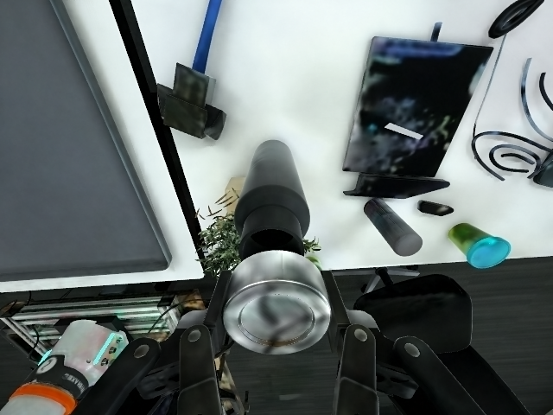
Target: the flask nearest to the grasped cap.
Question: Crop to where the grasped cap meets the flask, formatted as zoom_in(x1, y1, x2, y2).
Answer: zoom_in(190, 190, 350, 350)
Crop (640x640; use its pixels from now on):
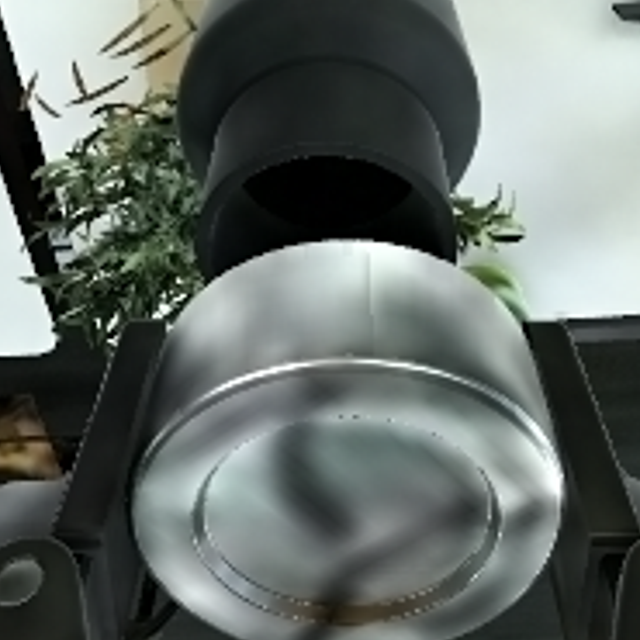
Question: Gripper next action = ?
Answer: Swing the grasped cap's rear end 3° away from the viewer, pivoting on its leading end. Move the grasped cap 3.3 mm to the left. Then slide it straight on.
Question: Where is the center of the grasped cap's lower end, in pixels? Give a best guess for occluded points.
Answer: [345, 391]
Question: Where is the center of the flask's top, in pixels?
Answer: [326, 253]
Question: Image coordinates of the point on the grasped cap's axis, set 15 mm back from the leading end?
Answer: [346, 476]
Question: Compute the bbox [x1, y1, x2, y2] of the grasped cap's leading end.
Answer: [157, 237, 532, 518]
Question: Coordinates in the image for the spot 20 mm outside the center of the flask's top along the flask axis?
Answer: [324, 335]
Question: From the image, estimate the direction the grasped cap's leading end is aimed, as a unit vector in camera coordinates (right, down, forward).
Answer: [-0.01, -0.42, 0.91]
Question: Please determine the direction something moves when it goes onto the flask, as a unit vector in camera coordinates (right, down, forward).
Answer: [-0.01, -0.47, 0.88]
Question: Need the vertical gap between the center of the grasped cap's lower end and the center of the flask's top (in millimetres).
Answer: 31.2
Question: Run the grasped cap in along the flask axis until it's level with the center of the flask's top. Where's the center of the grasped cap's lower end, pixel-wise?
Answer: [344, 253]
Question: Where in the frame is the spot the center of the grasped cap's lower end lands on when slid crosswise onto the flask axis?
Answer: [323, 390]
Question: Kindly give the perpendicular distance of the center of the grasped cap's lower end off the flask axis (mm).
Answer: 3.3
